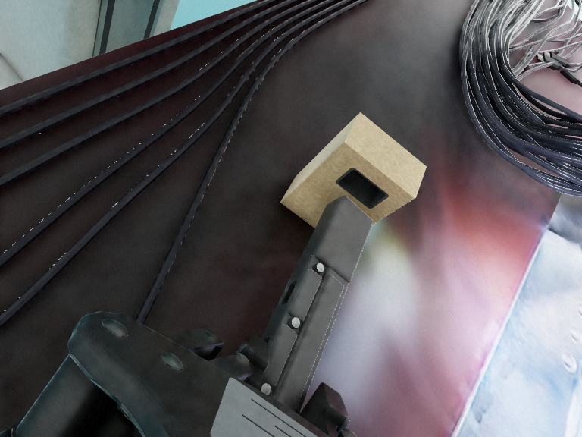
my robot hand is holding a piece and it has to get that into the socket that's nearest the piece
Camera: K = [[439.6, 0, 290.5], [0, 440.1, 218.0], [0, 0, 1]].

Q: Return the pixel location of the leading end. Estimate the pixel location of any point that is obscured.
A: (350, 211)

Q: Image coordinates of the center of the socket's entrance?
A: (361, 188)

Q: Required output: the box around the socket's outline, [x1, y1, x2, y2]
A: [337, 169, 386, 207]

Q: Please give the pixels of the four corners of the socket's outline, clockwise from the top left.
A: (337, 182), (353, 169), (386, 195), (369, 207)

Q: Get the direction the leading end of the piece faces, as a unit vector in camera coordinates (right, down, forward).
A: [0.38, -0.70, 0.60]

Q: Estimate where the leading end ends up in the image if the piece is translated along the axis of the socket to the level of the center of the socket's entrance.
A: (361, 187)

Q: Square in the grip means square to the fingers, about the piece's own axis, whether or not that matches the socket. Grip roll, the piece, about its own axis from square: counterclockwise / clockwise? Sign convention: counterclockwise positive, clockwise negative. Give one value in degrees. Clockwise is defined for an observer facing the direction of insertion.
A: -15

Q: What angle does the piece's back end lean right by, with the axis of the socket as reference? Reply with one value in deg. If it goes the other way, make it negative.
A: 1

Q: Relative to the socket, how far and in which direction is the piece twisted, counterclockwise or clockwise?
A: It's twisted 7° clockwise.

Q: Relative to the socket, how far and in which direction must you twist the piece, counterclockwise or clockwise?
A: Twist it 7° counterclockwise.

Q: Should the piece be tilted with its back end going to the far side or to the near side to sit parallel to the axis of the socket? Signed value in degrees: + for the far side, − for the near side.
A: 1

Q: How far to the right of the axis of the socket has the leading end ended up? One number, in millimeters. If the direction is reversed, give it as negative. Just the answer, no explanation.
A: 0

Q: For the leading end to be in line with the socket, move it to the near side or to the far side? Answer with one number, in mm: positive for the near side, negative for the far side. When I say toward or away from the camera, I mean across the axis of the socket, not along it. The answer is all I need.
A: -1

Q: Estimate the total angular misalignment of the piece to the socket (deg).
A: 1 degree
